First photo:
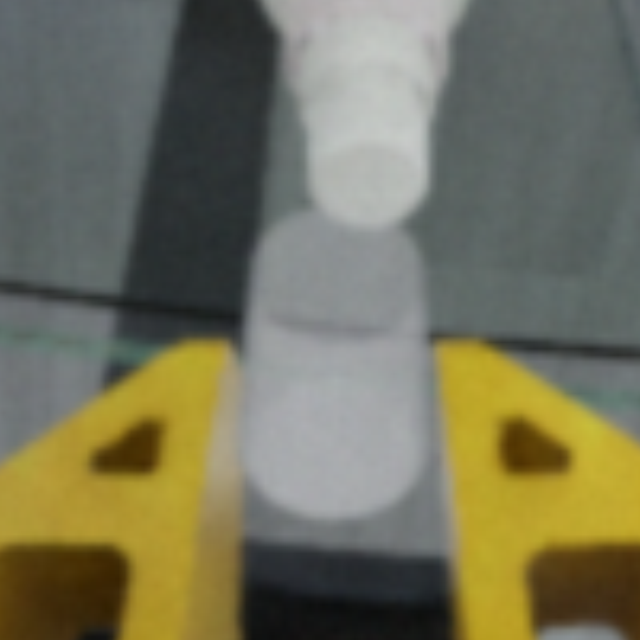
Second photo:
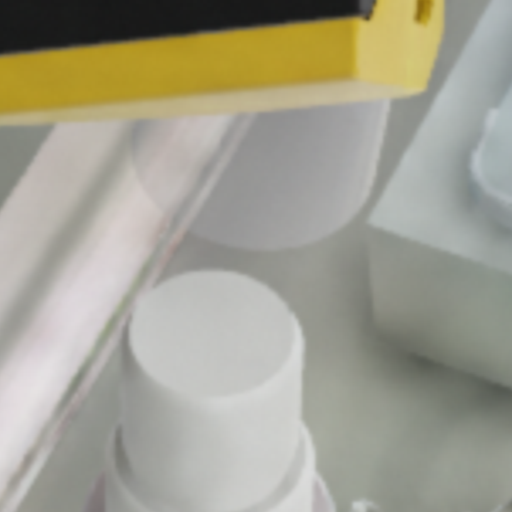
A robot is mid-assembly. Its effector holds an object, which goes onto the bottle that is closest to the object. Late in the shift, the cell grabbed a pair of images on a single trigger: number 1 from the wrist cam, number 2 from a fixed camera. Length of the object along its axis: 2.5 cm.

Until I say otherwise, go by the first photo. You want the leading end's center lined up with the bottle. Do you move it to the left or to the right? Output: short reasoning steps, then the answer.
Leading end at (337, 277), bottle at (367, 186)
Gap along the axis ≈ 15.8 mm
Pushed straight on, it lands at (341, 173)
Its miss has a component of 26.5 px to the left
Scale that way ≈ 9.73 px/mm
Offset = 26.5 / 9.73 = 2.7 mm
So: right

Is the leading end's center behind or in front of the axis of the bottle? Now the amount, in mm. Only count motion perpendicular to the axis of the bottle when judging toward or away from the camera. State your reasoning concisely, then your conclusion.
The first photo: leading end at (337, 277), bottle at (367, 186)
The second photo: leading end at (253, 154), bottle at (212, 331)
Let g be the gap along the axis, d the offset away from the first photo's camera, and s the offset to the right in the first photo
s ≈ -2.7 mm
In the first photo it looks 8.7 mm out along the axis: 0.63 g + 0.78 d + 0.01 s = 8.7
In the second photo it looks 2.3 mm across the axis (right is positive): -0.96 d - 0.28 s = 2.3
Solving: g = 15.8 mm, d = -1.6 mm
So: 1.6 mm in front

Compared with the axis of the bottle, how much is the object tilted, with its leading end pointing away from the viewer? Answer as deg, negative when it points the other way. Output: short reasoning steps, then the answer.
If it were straight, the object would be seen about 43° from end-on
It's seen about 37° from end-on
Its back end leans 43 - 37 = 6° toward the viewer, so its leading end points away from the viewer
So: +6

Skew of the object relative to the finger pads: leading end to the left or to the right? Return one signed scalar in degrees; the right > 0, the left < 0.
0

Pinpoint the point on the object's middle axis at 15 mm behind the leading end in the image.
(334, 380)

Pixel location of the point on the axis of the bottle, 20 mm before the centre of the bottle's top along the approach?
(365, 320)

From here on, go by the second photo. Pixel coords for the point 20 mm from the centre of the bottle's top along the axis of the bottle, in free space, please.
(219, 134)

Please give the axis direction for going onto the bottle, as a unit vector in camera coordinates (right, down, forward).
[0.04, 0.59, 0.80]

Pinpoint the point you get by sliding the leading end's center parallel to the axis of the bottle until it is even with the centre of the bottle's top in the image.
(246, 309)
